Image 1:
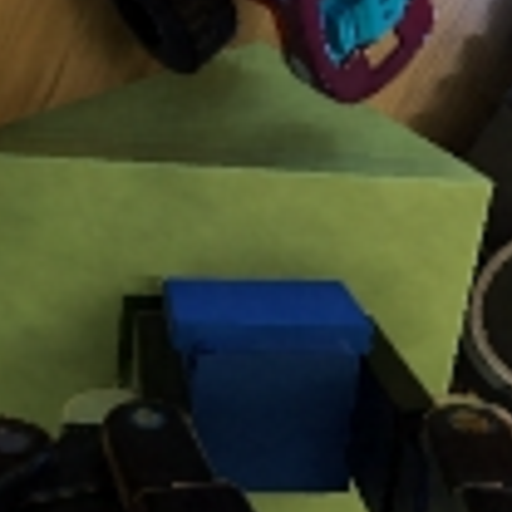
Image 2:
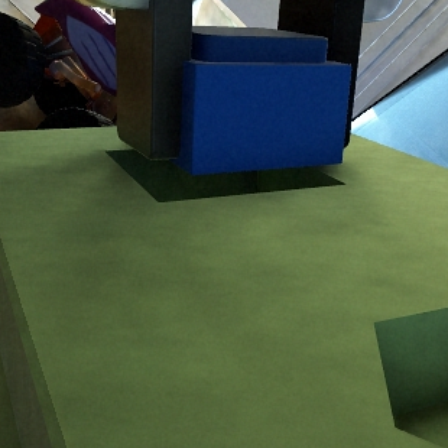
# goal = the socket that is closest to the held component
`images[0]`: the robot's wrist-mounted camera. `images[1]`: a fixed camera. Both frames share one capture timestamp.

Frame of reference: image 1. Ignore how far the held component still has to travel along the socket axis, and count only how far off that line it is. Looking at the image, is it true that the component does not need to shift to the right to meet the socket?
Yes

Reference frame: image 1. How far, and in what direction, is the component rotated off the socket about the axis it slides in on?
2.1 degrees counterclockwise

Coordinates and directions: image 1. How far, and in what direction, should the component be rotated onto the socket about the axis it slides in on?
2.1 degrees clockwise

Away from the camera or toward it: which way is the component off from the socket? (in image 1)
toward

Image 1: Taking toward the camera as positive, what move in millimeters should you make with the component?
-4.1 mm
